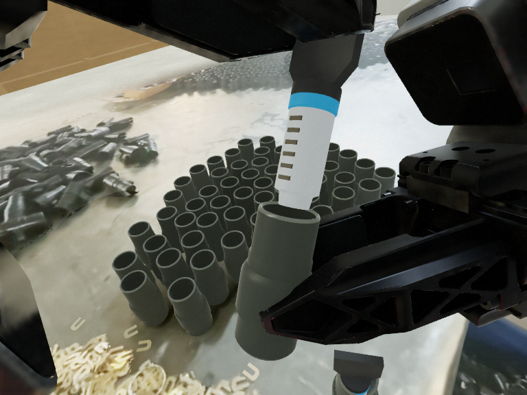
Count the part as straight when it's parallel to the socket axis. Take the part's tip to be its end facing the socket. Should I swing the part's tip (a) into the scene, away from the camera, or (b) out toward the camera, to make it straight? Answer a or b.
a
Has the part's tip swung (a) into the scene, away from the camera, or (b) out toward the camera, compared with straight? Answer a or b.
b
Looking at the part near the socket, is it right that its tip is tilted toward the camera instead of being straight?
Yes
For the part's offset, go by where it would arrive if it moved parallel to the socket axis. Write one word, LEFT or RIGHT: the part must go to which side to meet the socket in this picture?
LEFT
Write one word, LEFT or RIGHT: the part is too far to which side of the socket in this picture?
RIGHT
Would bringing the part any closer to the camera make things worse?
Yes
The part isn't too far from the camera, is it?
No, it isn't.
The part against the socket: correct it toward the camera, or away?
away
